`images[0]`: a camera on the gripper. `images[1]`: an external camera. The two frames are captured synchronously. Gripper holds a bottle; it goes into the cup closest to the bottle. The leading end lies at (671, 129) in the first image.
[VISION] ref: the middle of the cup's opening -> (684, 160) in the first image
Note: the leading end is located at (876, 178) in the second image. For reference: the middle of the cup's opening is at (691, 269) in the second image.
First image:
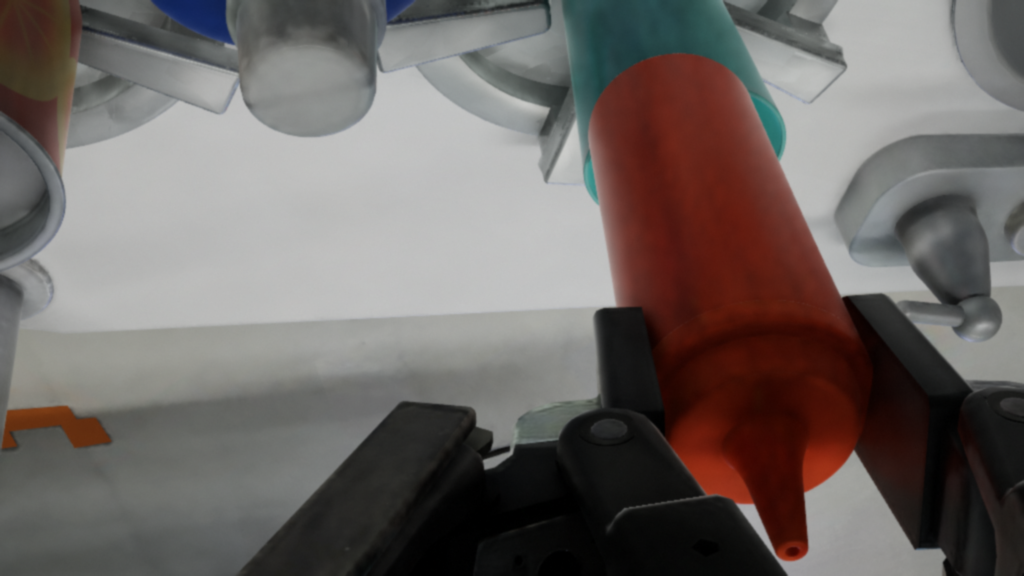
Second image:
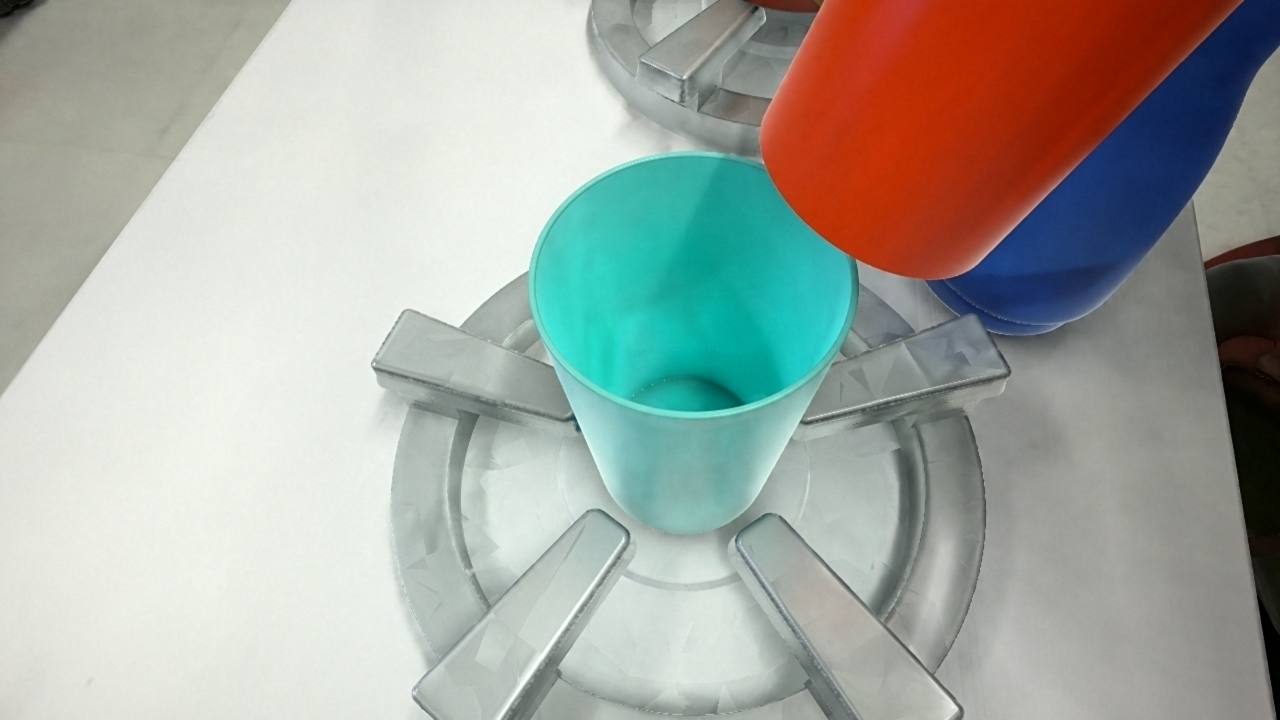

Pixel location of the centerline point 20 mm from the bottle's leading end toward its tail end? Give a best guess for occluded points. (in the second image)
(972, 50)
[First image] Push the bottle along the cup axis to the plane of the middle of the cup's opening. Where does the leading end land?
(659, 90)
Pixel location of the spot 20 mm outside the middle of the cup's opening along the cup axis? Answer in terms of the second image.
(695, 170)
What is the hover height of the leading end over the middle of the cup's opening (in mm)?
11.8 mm
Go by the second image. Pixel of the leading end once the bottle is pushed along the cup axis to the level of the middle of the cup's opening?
(857, 234)
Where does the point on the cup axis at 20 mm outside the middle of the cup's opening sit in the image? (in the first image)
(705, 227)
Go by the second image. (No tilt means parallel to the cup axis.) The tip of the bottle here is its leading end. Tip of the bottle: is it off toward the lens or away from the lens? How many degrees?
Toward the lens, 8°
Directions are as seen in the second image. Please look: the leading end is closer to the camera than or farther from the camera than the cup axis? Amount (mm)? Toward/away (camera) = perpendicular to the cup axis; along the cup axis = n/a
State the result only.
Farther, 11.5 mm
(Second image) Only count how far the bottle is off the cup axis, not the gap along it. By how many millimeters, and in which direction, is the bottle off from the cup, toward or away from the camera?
11.5 mm away from the camera
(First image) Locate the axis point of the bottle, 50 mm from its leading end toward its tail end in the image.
(714, 269)
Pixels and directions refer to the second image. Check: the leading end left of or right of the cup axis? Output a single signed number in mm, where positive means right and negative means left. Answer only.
+22.5
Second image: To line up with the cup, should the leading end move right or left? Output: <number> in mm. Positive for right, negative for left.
-22.5
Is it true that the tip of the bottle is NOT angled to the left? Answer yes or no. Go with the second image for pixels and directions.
no
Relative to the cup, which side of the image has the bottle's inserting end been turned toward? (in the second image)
Left
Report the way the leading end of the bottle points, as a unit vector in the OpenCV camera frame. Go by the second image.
[-0.29, 0.53, 0.80]
